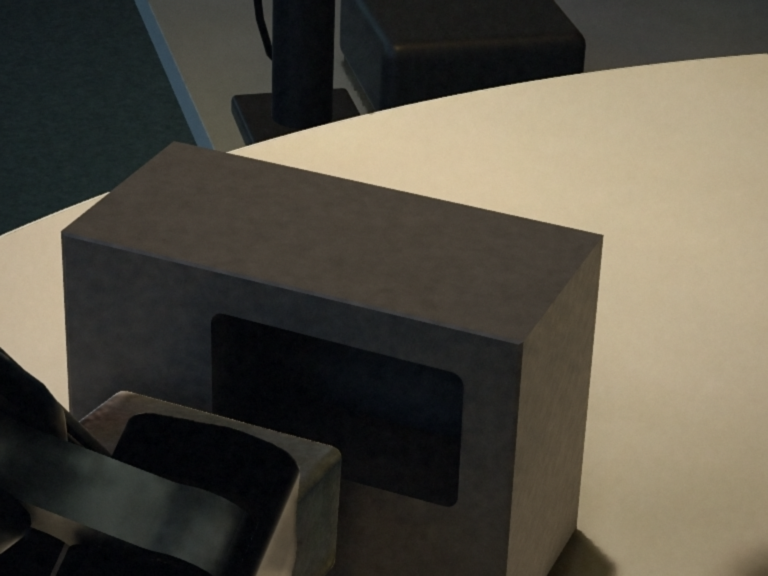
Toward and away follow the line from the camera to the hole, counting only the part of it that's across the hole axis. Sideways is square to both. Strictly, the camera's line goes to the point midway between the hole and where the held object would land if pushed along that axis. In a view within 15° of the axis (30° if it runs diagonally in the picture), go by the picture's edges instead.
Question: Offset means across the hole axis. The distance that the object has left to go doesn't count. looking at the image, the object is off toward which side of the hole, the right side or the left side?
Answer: the left side
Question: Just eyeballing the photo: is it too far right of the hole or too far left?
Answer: It's too far left.
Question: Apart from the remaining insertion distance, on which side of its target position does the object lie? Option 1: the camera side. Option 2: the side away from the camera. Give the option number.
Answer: 2
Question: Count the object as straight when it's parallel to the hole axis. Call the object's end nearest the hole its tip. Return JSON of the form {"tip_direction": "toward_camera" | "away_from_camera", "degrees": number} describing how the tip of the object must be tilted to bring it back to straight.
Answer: {"tip_direction": "toward_camera", "degrees": 5.6}
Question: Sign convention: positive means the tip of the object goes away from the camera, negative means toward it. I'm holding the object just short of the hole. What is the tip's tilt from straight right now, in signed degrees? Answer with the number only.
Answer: 5.6
